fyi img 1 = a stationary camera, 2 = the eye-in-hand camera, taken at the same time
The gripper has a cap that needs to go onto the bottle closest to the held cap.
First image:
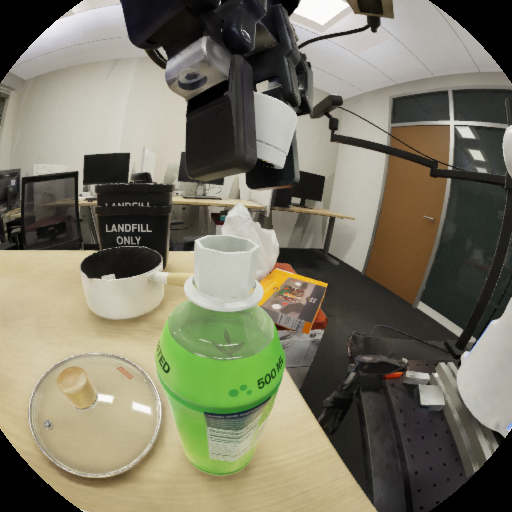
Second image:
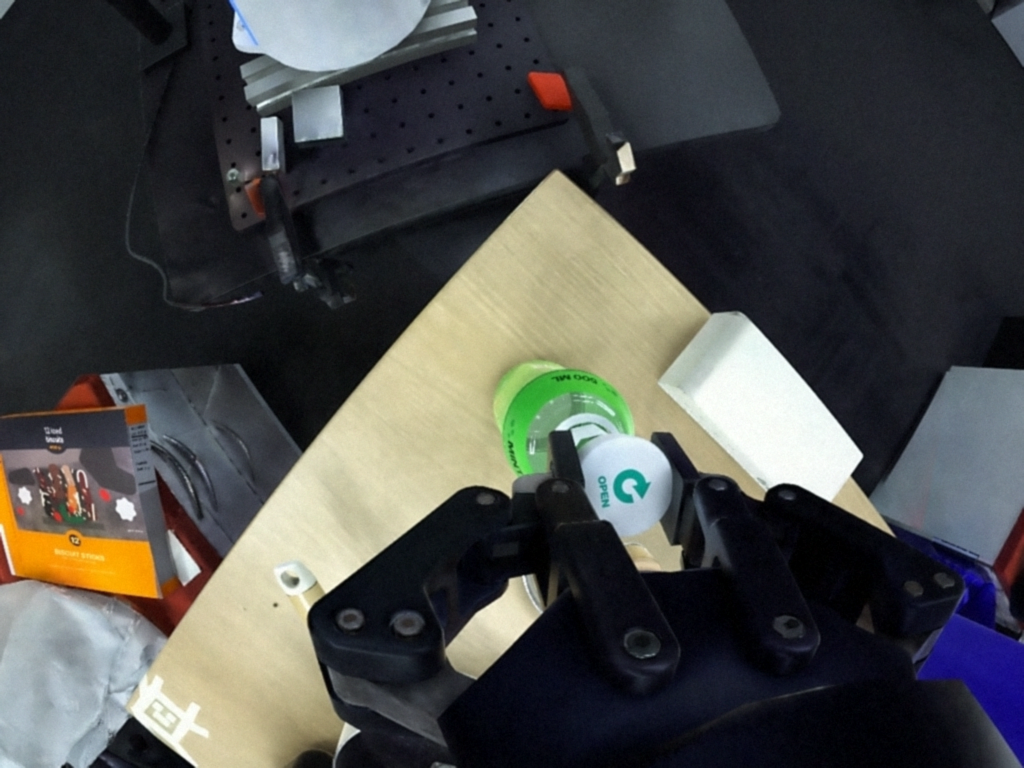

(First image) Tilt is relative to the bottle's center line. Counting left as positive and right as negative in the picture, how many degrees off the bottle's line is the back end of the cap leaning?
-9°

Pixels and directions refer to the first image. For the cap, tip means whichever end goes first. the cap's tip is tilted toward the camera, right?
no

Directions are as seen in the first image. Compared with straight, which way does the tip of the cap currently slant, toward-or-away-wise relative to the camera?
Away from the camera

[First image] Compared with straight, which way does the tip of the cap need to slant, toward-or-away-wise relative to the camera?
Toward the camera

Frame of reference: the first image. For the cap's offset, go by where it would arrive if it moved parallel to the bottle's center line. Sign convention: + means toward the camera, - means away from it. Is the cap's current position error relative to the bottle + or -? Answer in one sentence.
The error is -.

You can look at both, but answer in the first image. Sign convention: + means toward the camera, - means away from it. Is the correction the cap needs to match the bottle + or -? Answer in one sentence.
The correction is +.

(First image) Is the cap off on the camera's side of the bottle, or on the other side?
the other side

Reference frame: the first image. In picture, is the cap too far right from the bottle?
Yes

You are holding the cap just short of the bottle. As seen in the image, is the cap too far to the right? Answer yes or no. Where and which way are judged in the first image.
Yes

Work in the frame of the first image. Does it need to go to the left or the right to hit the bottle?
left
